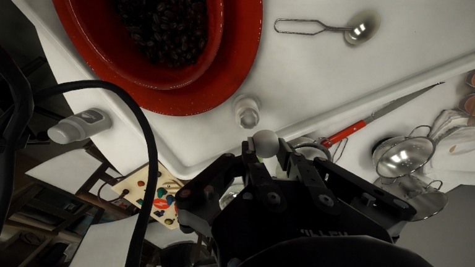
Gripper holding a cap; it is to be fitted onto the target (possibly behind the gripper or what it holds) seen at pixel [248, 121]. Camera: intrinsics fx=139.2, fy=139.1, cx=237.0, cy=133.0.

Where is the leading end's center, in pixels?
[264, 140]

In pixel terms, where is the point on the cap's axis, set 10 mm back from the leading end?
[265, 146]

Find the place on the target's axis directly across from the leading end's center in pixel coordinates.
[250, 132]

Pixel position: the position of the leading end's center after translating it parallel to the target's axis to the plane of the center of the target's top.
[260, 128]

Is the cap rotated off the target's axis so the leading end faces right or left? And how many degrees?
right, 4 degrees

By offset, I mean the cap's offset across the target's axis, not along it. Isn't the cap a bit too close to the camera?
No
